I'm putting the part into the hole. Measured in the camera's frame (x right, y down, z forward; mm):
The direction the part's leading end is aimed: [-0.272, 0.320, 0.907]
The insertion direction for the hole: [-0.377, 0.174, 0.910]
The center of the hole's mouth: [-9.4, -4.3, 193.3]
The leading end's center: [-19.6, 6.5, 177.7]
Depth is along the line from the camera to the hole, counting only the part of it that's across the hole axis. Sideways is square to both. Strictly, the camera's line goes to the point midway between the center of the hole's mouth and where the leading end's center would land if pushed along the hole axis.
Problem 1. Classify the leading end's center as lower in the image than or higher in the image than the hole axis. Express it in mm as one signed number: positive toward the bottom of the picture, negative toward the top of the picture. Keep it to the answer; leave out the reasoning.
4.0

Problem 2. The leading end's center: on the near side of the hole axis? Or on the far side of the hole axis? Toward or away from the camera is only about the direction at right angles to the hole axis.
Near side

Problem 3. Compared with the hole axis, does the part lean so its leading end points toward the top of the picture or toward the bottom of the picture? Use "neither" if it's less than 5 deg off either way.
Down

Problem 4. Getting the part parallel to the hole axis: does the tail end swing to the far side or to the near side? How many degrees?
Far side, 1.0 deg
